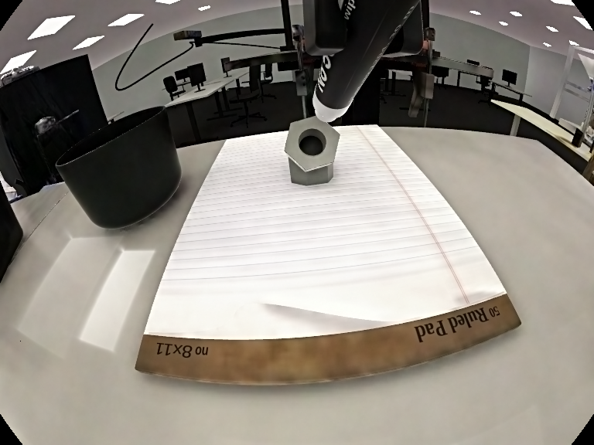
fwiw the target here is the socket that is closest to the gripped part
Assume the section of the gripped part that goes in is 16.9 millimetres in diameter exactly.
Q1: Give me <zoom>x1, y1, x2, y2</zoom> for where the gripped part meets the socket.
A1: <zoom>230, 60, 390, 220</zoom>
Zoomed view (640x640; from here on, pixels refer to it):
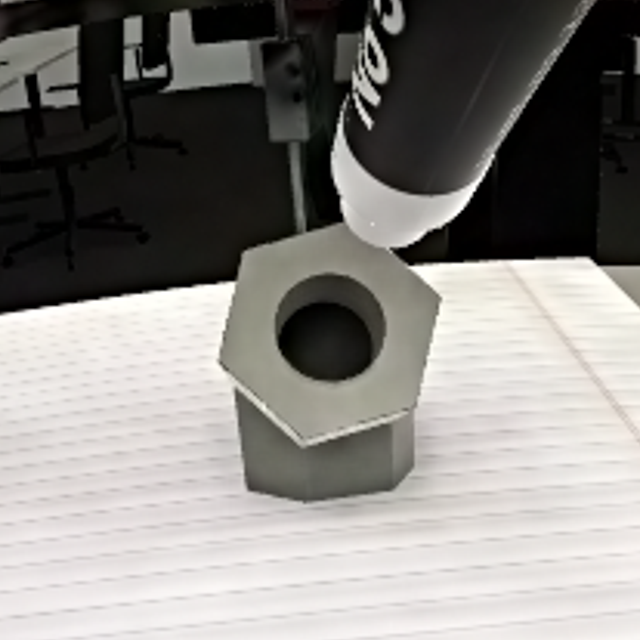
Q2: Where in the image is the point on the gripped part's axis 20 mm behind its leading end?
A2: [414, 141]
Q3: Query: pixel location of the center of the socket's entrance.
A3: [330, 327]
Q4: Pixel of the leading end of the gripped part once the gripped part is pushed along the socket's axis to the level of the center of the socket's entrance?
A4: [368, 260]
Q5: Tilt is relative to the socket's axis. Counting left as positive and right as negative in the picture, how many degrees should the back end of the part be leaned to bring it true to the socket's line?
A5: 3°
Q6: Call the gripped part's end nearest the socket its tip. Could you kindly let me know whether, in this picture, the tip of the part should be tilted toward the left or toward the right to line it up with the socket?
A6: The tip should be tilted toward the right.
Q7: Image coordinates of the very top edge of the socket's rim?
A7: [329, 273]
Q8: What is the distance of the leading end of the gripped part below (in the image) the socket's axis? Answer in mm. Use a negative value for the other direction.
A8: -11.3
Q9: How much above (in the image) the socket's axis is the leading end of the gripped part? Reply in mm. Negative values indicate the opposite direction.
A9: 11.3
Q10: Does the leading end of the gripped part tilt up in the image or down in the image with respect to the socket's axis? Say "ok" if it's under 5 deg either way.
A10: down
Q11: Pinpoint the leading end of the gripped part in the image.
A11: [387, 205]
